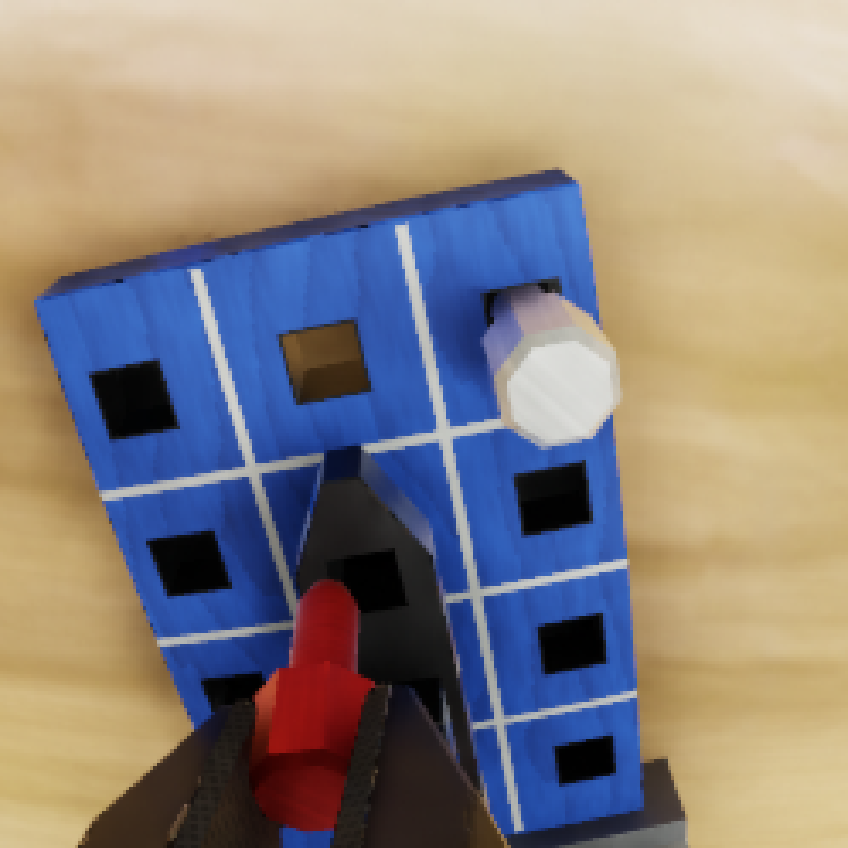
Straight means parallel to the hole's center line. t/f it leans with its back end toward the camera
false
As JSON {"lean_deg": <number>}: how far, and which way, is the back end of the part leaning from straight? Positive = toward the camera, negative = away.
{"lean_deg": -6}
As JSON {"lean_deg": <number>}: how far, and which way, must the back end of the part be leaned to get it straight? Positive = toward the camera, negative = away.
{"lean_deg": 6}
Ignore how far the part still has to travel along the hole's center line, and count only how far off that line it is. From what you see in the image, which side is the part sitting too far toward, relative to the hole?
The left
